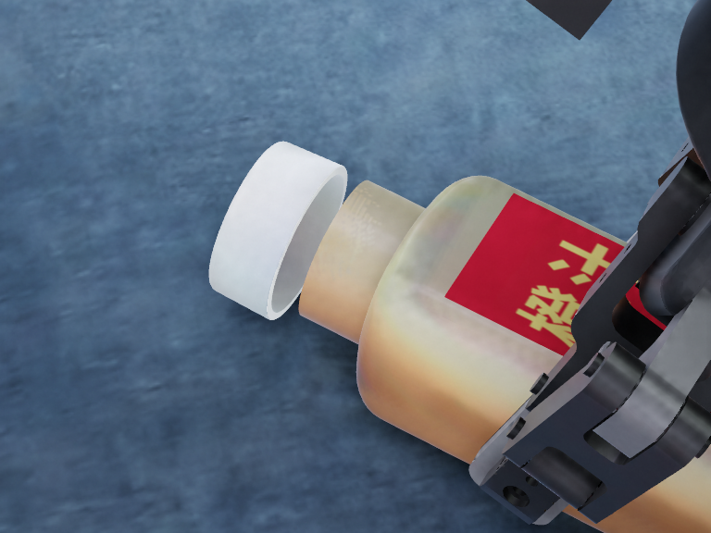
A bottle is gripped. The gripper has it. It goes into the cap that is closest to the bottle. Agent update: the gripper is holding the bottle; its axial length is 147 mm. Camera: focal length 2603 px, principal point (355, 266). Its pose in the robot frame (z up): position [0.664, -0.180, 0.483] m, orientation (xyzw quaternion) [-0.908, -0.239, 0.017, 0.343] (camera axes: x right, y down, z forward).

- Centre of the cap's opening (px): (308, 243)
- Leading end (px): (335, 248)
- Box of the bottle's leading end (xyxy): [298, 180, 371, 315]
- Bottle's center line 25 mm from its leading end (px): (430, 295)
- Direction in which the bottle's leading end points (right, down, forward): [-0.88, -0.44, 0.19]
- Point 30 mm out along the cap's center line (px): (423, 298)
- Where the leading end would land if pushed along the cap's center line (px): (312, 237)
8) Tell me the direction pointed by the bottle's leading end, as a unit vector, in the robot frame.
[-1.00, 0.01, 0.01]
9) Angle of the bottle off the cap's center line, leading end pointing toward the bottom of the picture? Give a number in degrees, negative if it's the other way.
-1
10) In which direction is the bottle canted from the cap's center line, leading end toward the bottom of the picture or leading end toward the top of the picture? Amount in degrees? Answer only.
1° up
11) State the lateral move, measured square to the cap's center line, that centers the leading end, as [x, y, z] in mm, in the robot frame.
[0.0, -2.1, -0.2]
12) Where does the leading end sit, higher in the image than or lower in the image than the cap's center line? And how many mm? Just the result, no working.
1.7 mm higher
